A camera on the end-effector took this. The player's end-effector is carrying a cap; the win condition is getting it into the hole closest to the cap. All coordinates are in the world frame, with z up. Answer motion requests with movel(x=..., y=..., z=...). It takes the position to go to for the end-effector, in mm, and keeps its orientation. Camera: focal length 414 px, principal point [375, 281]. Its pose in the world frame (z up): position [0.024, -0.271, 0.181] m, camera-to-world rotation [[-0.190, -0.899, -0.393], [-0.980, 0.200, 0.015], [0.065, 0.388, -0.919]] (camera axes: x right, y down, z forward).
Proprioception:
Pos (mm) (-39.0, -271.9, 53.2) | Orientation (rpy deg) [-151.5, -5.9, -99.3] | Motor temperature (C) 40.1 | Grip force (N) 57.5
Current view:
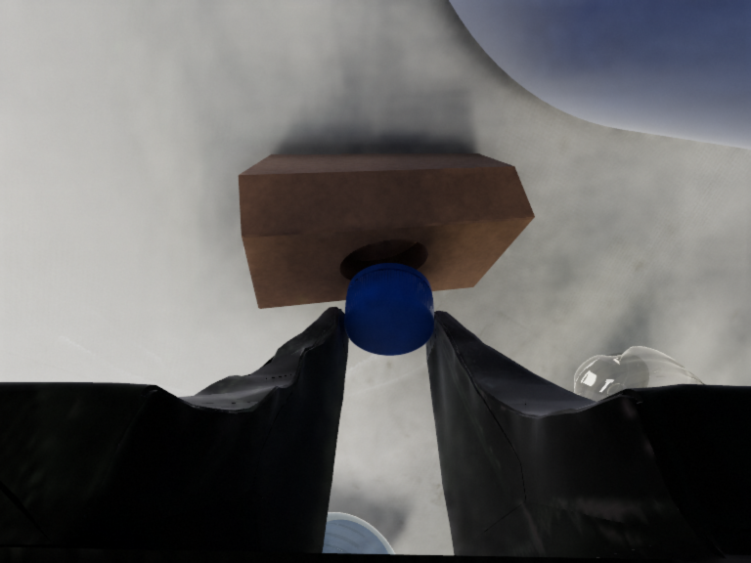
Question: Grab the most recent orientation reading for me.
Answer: [-151.5, -5.9, -99.3]
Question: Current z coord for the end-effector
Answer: 53.2
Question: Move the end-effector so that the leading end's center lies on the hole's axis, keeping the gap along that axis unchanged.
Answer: movel(x=-33.8, y=-272.3, z=58.0)
